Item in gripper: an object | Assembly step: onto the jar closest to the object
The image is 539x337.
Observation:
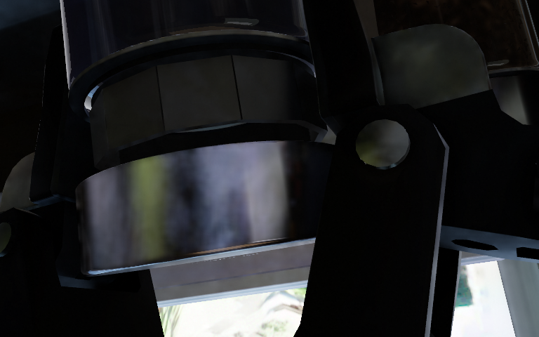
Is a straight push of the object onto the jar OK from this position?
Yes. It's lined up and straight, so slide it straight on.

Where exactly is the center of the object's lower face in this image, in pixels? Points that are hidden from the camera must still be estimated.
(218, 178)

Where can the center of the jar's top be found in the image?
(215, 155)

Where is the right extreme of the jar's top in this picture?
(324, 140)

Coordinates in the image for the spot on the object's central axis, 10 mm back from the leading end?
(226, 239)

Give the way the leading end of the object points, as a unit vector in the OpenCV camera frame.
[-0.15, -0.97, 0.19]

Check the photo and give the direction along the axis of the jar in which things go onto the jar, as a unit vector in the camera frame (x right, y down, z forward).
[-0.16, -0.97, 0.17]

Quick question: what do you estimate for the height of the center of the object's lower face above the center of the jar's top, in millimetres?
4 mm

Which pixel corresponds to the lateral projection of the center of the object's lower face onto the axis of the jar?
(219, 178)

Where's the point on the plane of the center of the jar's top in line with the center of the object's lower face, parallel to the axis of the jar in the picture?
(215, 155)

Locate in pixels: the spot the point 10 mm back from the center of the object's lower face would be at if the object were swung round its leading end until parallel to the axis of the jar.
(227, 239)
